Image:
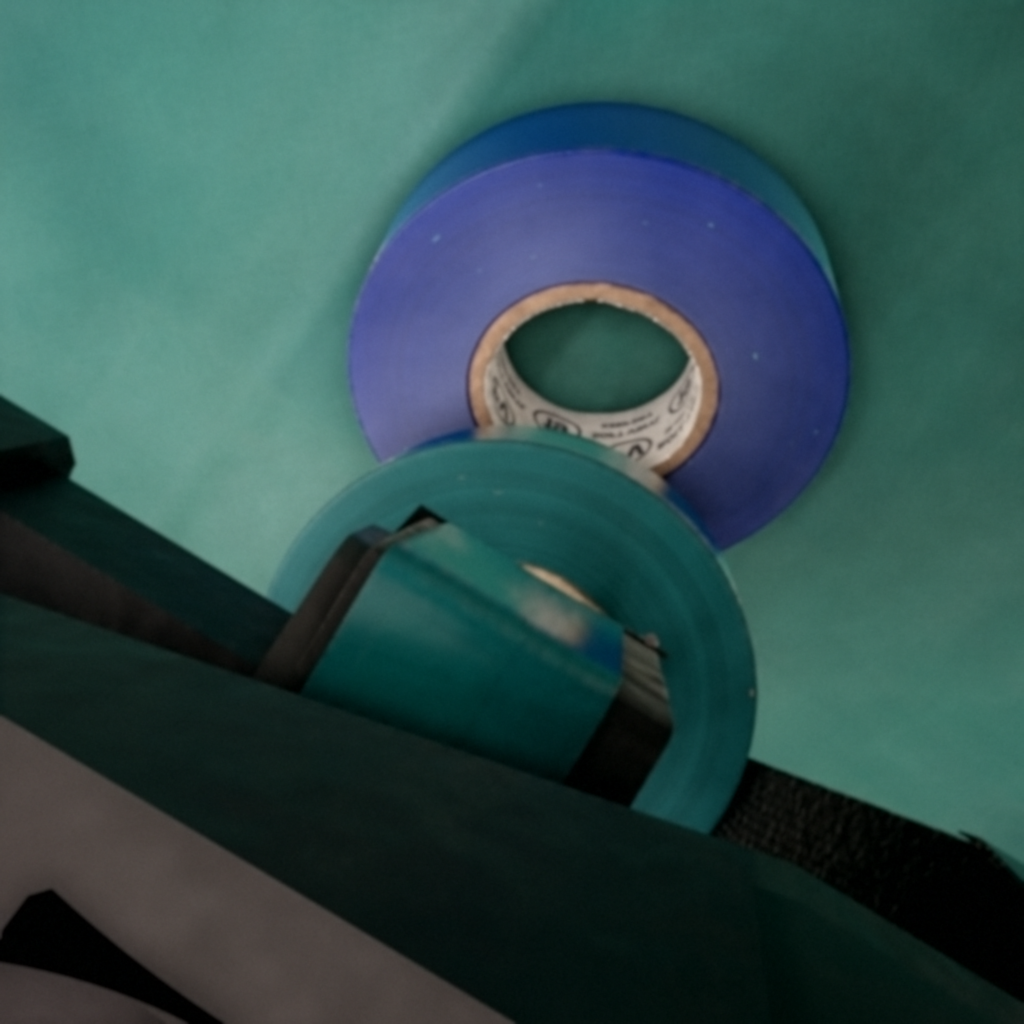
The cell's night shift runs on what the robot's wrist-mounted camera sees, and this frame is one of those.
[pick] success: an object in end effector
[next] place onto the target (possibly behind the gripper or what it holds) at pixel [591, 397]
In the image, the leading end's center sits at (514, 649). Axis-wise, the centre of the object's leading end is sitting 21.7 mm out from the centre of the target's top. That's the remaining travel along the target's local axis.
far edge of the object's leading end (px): (482, 851)
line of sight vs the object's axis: 19.8 degrees
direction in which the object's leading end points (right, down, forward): [0.12, -0.19, 0.97]
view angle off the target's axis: 33.3 degrees
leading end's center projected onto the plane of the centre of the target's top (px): (528, 556)
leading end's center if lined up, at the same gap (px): (582, 486)

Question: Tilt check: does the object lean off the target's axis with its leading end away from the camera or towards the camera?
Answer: away

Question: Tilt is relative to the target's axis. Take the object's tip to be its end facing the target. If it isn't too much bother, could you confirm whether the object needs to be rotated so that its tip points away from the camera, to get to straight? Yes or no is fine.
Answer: No

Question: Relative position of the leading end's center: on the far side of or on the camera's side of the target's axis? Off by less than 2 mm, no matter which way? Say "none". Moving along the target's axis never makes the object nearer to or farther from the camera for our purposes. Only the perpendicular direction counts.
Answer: far side

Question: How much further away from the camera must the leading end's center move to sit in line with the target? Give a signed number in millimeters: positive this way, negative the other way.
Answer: -34

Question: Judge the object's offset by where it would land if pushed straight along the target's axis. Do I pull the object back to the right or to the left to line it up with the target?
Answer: right
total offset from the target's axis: 35 mm
